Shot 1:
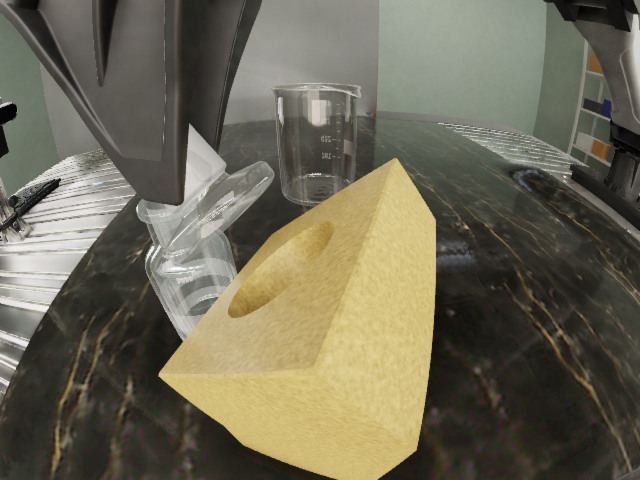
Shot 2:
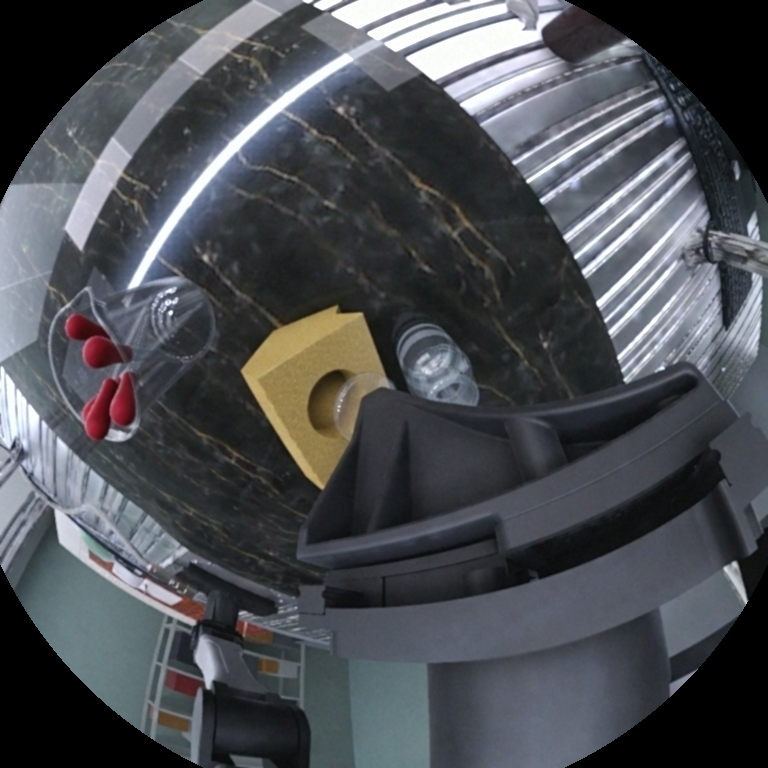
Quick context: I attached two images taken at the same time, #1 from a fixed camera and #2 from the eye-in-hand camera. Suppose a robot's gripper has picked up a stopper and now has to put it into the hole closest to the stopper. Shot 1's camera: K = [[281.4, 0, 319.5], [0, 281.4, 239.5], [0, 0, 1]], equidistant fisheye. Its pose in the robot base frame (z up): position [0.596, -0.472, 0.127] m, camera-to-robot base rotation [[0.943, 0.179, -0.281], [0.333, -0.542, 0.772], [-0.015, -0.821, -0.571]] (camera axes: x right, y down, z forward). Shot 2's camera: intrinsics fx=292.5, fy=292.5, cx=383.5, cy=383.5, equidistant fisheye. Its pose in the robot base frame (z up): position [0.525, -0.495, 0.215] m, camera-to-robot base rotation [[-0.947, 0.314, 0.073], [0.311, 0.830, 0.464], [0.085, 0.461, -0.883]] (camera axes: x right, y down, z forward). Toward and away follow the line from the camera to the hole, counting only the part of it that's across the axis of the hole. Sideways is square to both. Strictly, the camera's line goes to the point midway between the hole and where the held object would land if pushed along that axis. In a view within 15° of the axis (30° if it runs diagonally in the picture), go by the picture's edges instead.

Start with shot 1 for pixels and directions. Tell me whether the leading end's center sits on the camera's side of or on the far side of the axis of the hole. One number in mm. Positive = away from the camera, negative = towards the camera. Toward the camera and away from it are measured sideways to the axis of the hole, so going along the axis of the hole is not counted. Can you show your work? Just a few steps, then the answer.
Shot 1: leading end at (225, 219), hole at (278, 266)
Shot 2: leading end at (364, 408), hole at (338, 404)
Let g be the gap along the axis, d the offset away from shot 1's camera, and s the offset to the right in shot 1
s ≈ -2.5 mm
In shot 1 it looks 19.9 mm out along the axis: 0.97 g + 0.24 d = 19.9
In shot 2 it looks 13.1 mm out along the axis: 0.59 g + 0.8 d + 0.15 s = 13.1
Solving: g = 20.0 mm, d = 2.1 mm
Answer: 2.1
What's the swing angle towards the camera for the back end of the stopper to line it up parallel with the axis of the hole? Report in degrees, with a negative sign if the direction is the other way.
-6
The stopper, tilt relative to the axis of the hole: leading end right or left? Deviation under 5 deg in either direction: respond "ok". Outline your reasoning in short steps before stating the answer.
Leading end at (225, 219)
10 mm back along its center line: (202, 192)
If it were straight, that would be at (203, 192)
The difference has a component of 1.0 px left
At about 3.56 px/mm, that's 1.0 / 3.56 = 0.3 mm
Its back end leans asin(0.3 / 10) = 2° that way, so its leading end points right
Answer: ok
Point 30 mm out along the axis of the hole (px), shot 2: (373, 417)
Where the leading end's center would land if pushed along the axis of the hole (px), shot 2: (343, 400)
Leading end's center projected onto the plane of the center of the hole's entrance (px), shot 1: (270, 270)
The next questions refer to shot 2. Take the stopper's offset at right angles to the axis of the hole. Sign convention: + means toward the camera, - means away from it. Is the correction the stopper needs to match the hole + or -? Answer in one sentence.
The correction is +.
